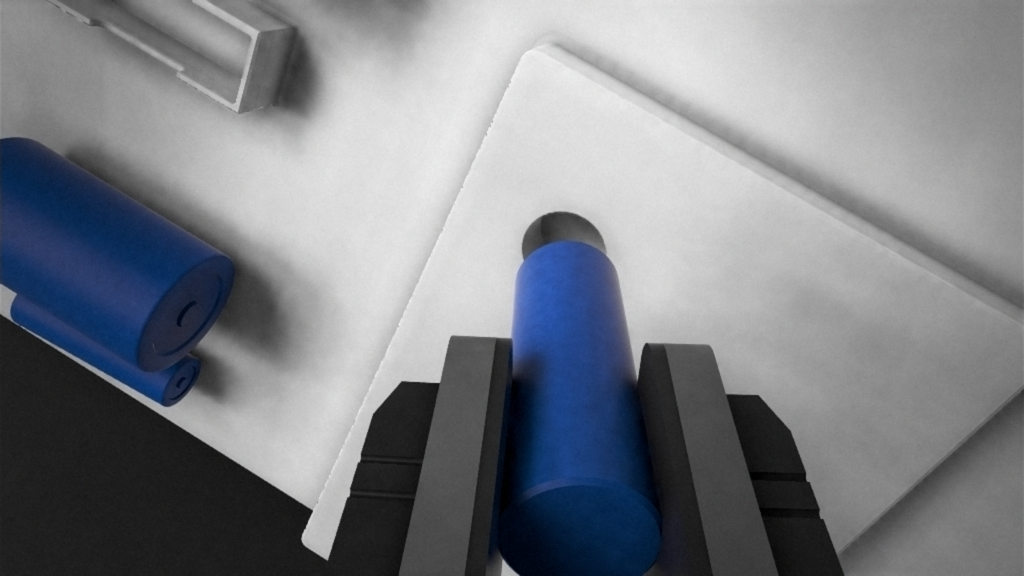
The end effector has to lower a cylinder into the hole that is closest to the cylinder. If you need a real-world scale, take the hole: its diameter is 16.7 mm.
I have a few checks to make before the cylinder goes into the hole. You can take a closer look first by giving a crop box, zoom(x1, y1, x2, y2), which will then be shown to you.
zoom(360, 56, 880, 576)
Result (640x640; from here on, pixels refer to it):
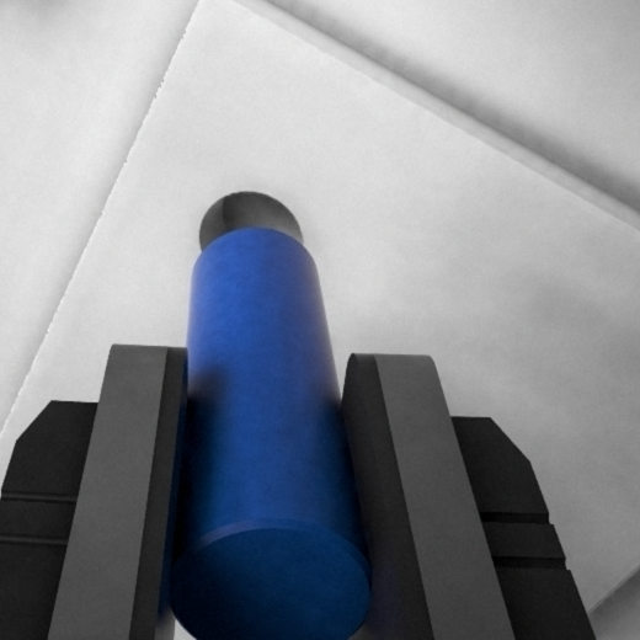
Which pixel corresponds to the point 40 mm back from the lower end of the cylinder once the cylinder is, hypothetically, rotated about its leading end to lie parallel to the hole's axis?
[146, 466]
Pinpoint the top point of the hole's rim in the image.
[252, 192]
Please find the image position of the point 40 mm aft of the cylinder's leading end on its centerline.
[266, 512]
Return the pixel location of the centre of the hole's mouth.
[250, 243]
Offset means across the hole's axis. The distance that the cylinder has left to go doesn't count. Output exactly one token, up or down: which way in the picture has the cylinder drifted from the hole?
up
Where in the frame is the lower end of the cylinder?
[254, 283]
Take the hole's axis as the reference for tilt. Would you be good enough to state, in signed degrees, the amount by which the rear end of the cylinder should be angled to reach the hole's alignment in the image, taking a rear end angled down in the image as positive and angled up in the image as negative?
-5°
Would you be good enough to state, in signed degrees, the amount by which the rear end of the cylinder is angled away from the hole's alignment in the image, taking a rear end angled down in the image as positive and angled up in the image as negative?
+5°
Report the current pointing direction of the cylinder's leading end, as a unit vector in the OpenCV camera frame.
[0.04, -0.50, 0.87]
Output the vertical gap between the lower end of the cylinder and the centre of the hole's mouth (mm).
28 mm
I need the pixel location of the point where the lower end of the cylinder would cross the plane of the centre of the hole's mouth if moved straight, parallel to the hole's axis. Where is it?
[297, 210]
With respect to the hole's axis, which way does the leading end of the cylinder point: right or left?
left
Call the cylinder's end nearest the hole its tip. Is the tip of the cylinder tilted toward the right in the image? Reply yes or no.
no
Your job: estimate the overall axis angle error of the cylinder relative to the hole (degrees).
16°
